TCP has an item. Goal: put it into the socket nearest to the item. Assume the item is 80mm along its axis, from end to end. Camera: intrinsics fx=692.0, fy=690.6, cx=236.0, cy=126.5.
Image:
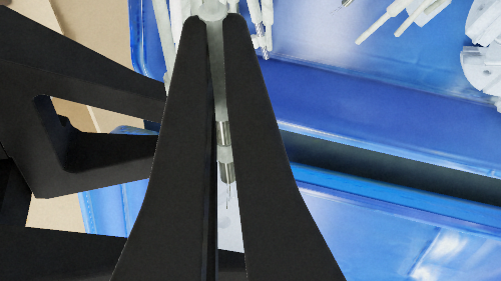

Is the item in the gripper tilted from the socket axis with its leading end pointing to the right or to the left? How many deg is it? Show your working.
Leading end at [228, 204]
50 mm back along its center line: [212, 51]
If it were straight, that would be at [205, 48]
The difference has a component of 6.5 px to the right
At about 6.01 px/mm, that's 6.5 / 6.01 = 1.1 mm
Its rear end leans asin(1.1 / 50) = 1° that way, so its leading end points to the left
So: Left, 1 deg
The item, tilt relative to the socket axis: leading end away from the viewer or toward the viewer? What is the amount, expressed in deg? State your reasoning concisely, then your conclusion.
If it were straight, the item would be seen about 32° from end-on
It's seen about 31° from end-on
Its rear end leans 32 - 31 = 1° toward the viewer, so its leading end points away from the viewer
So: Away, 1 deg
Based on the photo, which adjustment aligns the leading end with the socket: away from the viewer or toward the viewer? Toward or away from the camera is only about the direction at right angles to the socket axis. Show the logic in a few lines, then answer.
Leading end at [228, 204], socket at [223, 222]
Gap along the axis ≈ 12.4 mm
Pushed straight in, it lands at [232, 232]
Its miss has a component of 10.4 px toward the viewer
Scale that way ≈ 3.65 px/mm
Offset = 10.4 / 3.65 = 2.8 mm
So: Away
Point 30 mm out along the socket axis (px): [211, 150]
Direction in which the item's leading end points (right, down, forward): [0.04, 0.60, 0.80]
